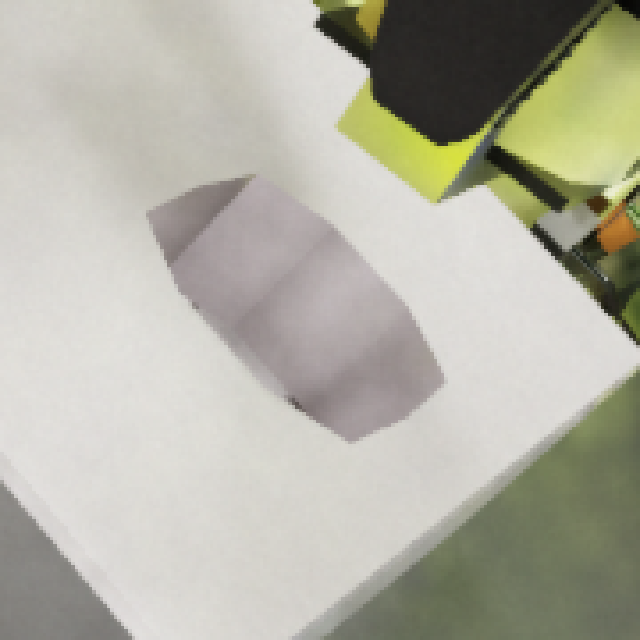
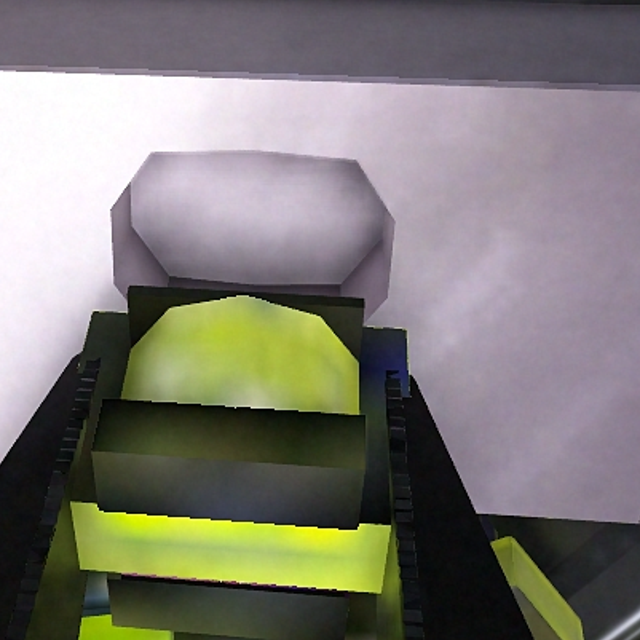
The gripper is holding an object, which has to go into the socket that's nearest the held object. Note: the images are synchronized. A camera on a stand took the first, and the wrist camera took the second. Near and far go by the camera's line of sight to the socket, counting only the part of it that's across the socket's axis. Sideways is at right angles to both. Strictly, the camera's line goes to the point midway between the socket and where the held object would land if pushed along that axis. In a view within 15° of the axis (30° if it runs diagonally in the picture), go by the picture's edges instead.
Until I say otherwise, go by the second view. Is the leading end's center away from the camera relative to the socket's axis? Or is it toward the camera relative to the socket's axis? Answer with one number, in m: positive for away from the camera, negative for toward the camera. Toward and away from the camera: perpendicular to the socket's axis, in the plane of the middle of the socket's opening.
0.0003
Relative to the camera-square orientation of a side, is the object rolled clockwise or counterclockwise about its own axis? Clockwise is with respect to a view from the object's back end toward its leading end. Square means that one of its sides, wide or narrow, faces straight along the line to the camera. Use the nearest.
Counterclockwise
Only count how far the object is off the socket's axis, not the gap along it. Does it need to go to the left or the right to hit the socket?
left
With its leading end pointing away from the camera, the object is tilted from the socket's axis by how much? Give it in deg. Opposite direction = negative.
-9
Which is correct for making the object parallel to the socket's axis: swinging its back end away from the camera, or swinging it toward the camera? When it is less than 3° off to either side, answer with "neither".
Toward
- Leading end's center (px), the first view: [452, 140]
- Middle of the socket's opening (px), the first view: [301, 300]
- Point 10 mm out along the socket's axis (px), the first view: [402, 199]
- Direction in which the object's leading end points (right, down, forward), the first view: [-0.47, 0.77, 0.43]
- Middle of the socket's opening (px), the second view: [250, 254]
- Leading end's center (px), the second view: [247, 354]
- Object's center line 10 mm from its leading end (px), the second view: [237, 450]
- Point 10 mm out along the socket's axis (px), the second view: [243, 314]
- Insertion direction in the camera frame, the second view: [0.10, -0.52, 0.85]
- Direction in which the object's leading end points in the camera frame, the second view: [0.11, -0.65, 0.75]
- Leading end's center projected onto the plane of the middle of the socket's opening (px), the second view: [257, 257]
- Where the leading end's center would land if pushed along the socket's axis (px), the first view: [294, 298]
